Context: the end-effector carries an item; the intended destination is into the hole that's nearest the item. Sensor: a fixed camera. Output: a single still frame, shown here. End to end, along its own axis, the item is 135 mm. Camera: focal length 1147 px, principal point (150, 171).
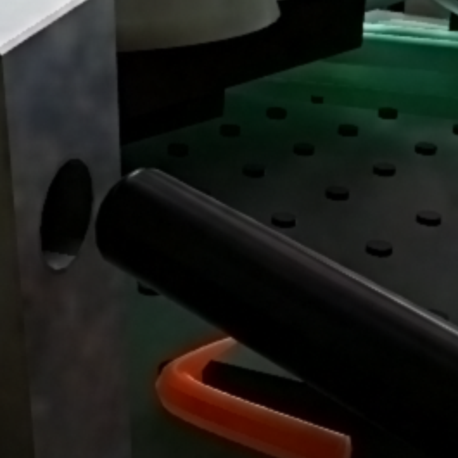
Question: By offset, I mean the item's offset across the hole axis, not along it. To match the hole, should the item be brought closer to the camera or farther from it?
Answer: Closer

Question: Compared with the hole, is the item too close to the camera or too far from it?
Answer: Too far

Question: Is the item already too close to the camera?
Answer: No

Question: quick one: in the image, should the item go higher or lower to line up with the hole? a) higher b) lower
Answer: b

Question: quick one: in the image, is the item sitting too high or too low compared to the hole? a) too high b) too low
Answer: a

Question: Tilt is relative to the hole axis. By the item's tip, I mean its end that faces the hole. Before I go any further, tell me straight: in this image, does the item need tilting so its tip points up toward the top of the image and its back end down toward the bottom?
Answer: No

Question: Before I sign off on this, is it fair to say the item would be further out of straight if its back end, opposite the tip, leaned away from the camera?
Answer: No
